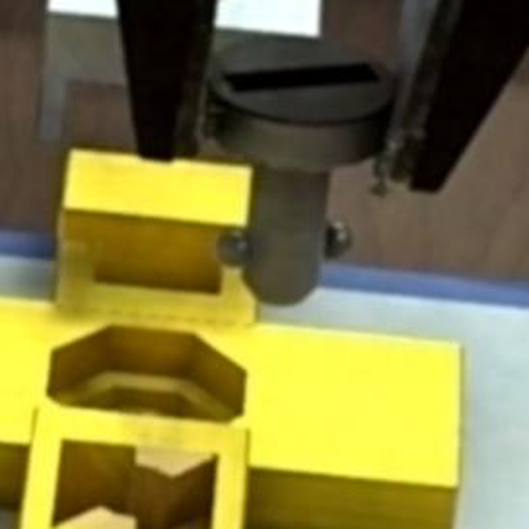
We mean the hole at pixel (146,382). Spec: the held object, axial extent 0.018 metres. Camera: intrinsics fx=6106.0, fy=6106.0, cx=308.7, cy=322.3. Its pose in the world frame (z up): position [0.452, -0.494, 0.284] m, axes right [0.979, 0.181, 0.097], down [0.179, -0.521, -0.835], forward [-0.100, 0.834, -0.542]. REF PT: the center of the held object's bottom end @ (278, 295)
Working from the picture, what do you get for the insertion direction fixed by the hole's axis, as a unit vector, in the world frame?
[0.00, 0.00, -1.00]

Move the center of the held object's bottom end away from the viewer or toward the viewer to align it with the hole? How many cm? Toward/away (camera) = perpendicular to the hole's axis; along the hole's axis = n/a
Away, 0.14 cm

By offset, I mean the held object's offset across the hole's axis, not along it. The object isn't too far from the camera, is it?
No, it isn't.

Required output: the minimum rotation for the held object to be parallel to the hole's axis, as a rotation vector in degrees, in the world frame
[4, 1, 0]

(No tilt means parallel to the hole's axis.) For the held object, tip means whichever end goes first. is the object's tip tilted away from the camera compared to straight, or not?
no

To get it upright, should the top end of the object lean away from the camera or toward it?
toward

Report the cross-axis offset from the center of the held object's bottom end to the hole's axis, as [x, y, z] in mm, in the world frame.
[-9.2, 0.1, 0.0]

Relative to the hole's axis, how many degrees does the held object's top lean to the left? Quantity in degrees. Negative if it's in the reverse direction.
0

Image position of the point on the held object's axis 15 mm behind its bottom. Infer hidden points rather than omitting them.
(296, 117)

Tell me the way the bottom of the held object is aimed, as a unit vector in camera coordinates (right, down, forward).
[-0.09, 0.87, 0.48]

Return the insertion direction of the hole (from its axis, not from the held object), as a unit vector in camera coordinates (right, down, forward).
[-0.10, 0.83, 0.54]

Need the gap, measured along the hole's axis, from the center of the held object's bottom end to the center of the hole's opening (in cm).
0.99 cm

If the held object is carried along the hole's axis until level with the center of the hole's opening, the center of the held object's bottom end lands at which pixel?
(265, 405)
